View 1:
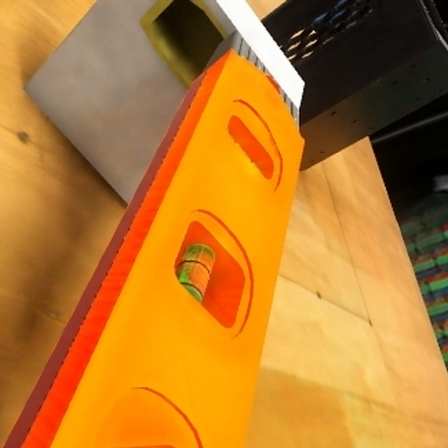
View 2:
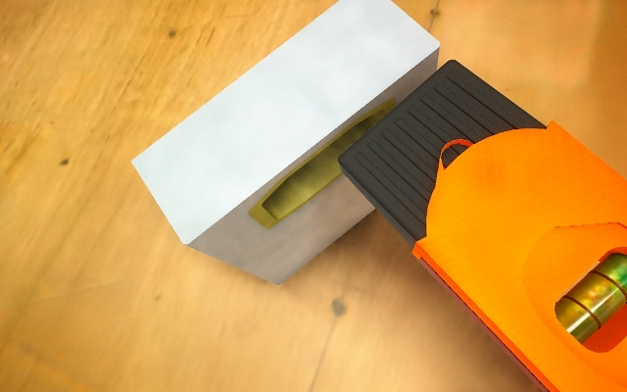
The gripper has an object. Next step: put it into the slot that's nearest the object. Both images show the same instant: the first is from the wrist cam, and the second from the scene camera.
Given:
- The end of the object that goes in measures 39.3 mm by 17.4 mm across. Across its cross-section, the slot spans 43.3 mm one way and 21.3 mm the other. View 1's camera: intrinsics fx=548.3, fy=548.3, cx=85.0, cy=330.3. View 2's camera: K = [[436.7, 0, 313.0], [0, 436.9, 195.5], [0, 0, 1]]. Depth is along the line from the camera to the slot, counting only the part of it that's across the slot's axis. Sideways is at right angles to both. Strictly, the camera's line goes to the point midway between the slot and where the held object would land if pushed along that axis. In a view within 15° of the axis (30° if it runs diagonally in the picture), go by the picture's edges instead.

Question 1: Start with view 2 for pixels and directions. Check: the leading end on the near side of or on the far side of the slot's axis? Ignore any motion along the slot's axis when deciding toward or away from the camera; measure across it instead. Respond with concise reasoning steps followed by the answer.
View 2: leading end at [393, 113], slot at [327, 166]
View 1: leading end at [260, 77], slot at [200, 55]
Let g be the gap along the axis, d the offset away from view 2's camera, and s the offset to the right in view 2
s ≈ 22.9 mm
In view 2 it looks 0.9 mm out along the axis: 0.92 g + 0.39 d - 0.04 s = 0.9
In view 1 it looks -5.5 mm out along the axis: 0.34 g + 0.94 d + 0.07 s = -5.5
Solving: g = 6.1 mm, d = -9.8 mm
So: Near side
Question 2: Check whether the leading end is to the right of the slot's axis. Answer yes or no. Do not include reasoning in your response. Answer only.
Yes
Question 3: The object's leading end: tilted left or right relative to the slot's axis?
Left
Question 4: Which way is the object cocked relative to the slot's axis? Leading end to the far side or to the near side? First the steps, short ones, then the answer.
Leading end at [393, 113]
50 mm back along its center line: [549, 259]
If it were straight, that would be at [546, 265]
The difference has a component of 2.3 px to the far side
At about 0.64 px/mm, that's 2.3 / 0.64 = 3.6 mm
Its tail end leans asin(3.6 / 50) = 4° that way, so its leading end points to the near side
So: Near side
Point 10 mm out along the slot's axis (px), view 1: [194, 63]
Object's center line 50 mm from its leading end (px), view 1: [236, 143]
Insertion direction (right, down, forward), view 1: [0.34, -0.66, 0.67]
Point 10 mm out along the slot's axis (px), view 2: [348, 191]
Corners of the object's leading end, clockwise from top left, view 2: [334, 157], [452, 55], [447, 73], [338, 168]
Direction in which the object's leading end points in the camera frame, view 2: [-0.64, -0.71, 0.30]
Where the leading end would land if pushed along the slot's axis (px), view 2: [378, 98]
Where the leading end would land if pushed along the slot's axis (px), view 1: [262, 71]
